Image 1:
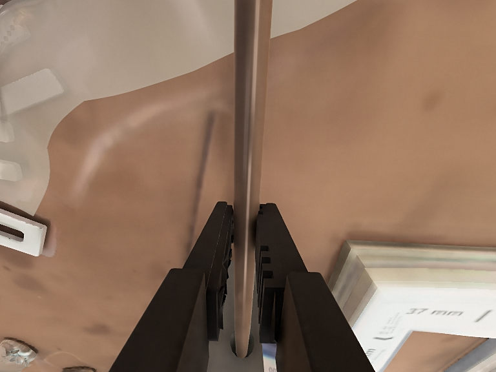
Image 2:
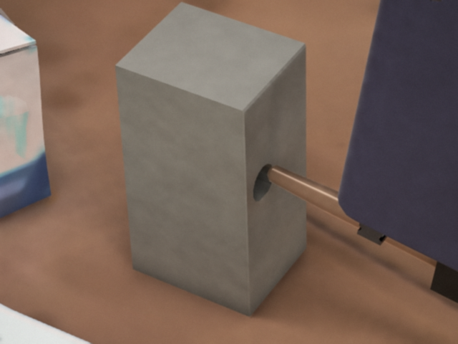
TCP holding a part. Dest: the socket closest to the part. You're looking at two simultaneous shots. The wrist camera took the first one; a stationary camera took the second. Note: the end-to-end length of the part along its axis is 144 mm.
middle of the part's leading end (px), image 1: (241, 353)
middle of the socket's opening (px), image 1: (242, 341)
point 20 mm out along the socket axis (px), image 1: (243, 321)
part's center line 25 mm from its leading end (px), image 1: (242, 318)
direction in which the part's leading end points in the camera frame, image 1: [-0.03, 0.94, 0.34]
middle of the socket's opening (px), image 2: (263, 182)
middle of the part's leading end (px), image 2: (269, 171)
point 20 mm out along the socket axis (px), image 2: (317, 202)
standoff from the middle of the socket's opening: 2.2 mm
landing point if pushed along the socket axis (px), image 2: (263, 169)
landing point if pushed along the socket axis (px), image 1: (241, 354)

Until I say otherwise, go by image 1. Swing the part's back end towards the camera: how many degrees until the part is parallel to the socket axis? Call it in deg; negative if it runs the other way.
+8

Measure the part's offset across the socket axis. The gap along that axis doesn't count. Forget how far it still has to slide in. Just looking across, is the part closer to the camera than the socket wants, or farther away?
closer

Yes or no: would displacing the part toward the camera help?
No

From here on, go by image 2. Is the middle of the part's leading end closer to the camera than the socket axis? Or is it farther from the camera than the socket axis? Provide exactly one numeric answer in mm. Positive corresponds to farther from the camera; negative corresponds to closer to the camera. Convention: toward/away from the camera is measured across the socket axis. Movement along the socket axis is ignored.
-3.6

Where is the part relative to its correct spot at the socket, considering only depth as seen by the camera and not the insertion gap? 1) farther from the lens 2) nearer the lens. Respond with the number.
2
